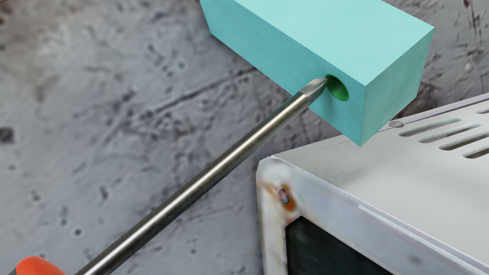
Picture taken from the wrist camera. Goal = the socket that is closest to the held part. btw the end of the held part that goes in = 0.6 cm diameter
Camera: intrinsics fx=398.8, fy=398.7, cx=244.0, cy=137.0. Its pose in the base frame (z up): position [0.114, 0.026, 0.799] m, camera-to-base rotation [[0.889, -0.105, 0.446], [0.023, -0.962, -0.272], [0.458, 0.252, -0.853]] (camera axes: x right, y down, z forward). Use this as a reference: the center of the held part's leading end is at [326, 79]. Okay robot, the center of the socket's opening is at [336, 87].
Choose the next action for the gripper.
Tilt the held part's back end 7° to the far side, pivoting on its leading end. Shift the held part 4.2 mm toward the bottom of the picture. Then slide it straight in.
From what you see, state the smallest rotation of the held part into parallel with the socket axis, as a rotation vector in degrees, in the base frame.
[4, -5, 3]
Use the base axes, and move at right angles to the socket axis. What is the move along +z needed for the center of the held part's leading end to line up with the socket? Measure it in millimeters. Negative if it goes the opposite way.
2.2
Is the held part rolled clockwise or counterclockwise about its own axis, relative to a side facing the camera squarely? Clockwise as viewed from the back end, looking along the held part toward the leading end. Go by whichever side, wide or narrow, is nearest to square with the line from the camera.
Counterclockwise
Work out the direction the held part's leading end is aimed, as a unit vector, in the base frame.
[0.86, 0.49, -0.11]
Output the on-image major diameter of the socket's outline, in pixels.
30 px
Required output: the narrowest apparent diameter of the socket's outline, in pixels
14 px
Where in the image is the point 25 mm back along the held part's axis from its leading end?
[274, 122]
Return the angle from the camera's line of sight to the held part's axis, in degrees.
55°
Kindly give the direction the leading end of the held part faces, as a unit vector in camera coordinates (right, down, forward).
[0.73, -0.59, 0.35]
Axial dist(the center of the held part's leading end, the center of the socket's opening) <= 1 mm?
Yes
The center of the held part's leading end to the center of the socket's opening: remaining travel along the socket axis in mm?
0.6 mm
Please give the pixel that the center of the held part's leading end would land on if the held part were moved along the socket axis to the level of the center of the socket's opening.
[328, 78]
